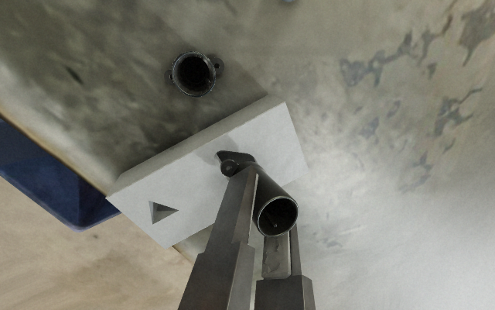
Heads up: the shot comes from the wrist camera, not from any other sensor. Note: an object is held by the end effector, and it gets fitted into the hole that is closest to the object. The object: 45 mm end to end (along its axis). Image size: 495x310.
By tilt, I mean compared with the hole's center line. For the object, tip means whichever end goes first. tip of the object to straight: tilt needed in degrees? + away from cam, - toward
-6°
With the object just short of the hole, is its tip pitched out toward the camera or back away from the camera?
Back away from the camera
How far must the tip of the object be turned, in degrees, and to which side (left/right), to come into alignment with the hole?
8 degrees, right
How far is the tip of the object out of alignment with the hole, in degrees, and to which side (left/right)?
8 degrees, left
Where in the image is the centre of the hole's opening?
[240, 168]
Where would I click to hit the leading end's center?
[247, 178]
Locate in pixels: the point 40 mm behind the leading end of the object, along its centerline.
[273, 211]
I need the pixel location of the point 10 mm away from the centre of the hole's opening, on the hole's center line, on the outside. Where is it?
[243, 175]
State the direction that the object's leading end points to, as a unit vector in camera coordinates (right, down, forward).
[-0.31, -0.28, 0.91]
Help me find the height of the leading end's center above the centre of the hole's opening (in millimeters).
16 mm
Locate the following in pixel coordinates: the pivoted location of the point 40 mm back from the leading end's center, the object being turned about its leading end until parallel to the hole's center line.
[266, 223]
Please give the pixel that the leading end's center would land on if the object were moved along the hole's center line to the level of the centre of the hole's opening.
[242, 166]
